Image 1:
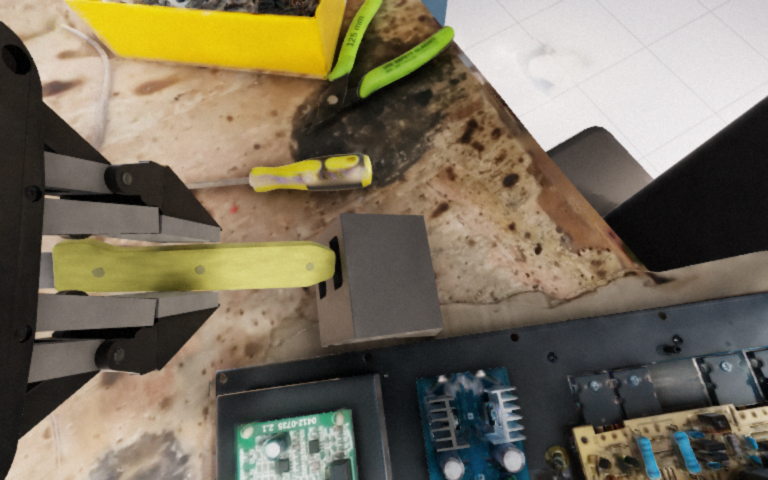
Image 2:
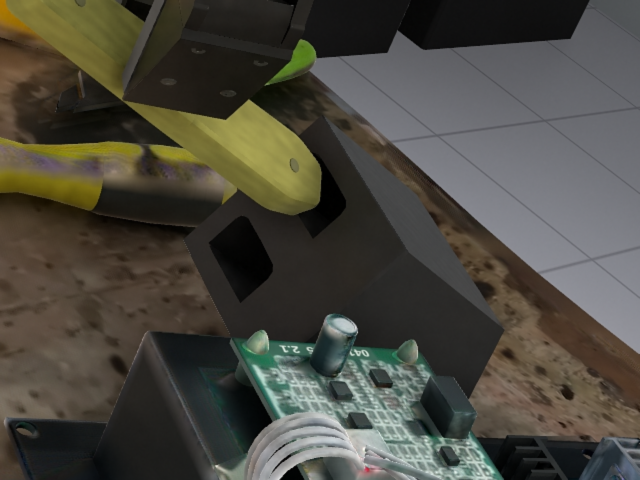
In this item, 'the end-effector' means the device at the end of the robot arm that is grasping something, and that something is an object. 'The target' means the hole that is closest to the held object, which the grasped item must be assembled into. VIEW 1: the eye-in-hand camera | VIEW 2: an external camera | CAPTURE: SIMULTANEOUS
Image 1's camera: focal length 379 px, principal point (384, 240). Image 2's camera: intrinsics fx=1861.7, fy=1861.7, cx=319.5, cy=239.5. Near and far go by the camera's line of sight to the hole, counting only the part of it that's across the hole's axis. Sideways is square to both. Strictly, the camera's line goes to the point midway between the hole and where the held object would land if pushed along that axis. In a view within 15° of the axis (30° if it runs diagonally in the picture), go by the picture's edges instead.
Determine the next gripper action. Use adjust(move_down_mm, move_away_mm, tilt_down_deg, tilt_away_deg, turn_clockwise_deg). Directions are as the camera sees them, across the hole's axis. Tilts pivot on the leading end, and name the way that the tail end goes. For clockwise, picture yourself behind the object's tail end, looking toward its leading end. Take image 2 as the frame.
adjust(-0.2, 0.0, -1, -1, -29)
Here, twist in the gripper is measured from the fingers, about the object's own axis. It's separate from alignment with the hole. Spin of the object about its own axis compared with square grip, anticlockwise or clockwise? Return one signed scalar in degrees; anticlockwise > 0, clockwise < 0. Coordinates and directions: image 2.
-15
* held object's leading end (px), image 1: (333, 262)
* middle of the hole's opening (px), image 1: (336, 262)
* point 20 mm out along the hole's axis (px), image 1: (296, 263)
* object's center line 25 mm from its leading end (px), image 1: (282, 264)
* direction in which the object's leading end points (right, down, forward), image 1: [0.91, 0.00, 0.42]
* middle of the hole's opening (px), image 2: (313, 192)
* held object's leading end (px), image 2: (310, 191)
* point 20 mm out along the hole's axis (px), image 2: (268, 157)
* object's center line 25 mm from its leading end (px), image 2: (251, 147)
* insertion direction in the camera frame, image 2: [0.58, 0.44, 0.69]
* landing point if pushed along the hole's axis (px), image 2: (313, 193)
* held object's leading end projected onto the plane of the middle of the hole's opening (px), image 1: (335, 262)
